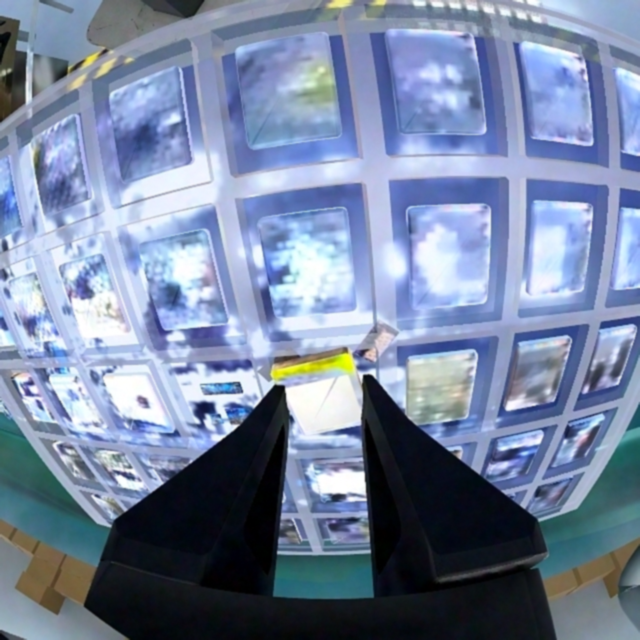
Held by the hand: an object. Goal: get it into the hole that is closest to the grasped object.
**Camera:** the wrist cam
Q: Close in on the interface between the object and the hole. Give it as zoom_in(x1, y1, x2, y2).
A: zoom_in(140, 220, 450, 530)
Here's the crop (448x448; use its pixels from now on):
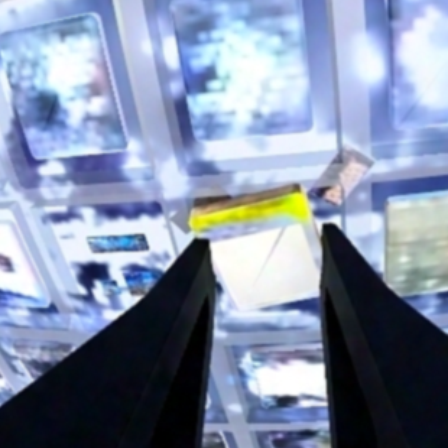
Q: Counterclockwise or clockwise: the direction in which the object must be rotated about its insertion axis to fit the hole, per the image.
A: clockwise
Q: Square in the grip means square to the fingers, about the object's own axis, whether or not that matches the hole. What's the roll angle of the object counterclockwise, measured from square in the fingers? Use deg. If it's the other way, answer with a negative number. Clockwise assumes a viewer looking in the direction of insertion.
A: +17
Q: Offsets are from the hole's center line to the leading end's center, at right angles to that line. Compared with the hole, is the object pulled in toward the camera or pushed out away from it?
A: Pulled in
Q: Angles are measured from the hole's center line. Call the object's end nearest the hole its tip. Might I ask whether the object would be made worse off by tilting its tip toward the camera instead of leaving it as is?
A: Yes
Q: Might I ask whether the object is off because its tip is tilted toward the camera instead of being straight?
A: Yes
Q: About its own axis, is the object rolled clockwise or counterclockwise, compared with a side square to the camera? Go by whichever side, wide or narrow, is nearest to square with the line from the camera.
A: counterclockwise
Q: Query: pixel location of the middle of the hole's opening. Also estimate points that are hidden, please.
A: (274, 269)
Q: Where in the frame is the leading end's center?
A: (266, 246)
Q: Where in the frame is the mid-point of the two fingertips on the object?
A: (267, 246)
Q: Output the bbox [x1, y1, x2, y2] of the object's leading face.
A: [189, 179, 334, 299]
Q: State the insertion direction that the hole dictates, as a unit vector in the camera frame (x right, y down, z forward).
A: [0.05, -0.44, 0.89]
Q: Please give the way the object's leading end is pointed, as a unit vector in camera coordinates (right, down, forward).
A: [0.03, -0.50, 0.87]
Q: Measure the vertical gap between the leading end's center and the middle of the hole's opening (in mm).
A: 1.5
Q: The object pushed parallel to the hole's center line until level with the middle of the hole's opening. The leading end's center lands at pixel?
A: (266, 242)
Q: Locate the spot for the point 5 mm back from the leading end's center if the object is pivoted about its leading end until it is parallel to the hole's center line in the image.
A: (265, 259)
